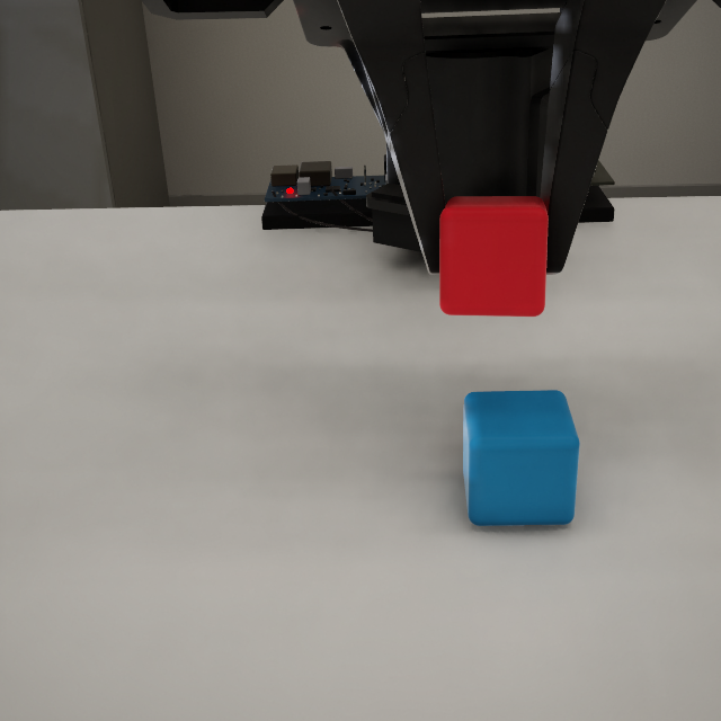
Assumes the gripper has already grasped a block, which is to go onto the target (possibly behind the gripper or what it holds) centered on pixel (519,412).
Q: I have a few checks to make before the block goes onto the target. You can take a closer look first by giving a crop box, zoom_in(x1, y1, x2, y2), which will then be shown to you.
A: zoom_in(280, 50, 700, 470)
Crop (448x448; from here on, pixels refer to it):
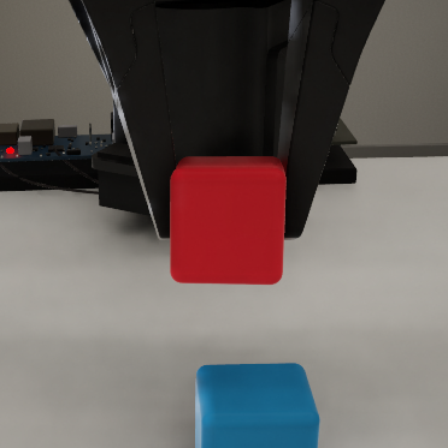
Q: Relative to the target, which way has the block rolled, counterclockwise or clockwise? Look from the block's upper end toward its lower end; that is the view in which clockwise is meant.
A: clockwise
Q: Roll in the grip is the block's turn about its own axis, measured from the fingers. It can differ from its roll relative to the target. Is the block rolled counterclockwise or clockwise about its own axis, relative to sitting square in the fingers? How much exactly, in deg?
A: clockwise, 6 deg
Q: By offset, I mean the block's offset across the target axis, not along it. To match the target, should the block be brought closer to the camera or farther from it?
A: Closer
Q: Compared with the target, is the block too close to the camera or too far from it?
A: Too far
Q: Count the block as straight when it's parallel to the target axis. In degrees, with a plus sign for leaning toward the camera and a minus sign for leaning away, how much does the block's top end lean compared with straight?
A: -12°
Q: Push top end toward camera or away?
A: toward
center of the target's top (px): [255, 386]
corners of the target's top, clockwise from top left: [197, 361], [302, 359], [319, 414], [204, 416]
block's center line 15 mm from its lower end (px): [228, 210]
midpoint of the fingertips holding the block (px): [237, 238]
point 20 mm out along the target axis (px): [258, 309]
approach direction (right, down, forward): [0.04, 0.89, 0.46]
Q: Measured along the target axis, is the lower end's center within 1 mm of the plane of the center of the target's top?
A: no
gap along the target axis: 2.29 cm
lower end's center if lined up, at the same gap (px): [259, 298]
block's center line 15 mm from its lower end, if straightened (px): [228, 213]
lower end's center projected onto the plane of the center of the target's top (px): [224, 358]
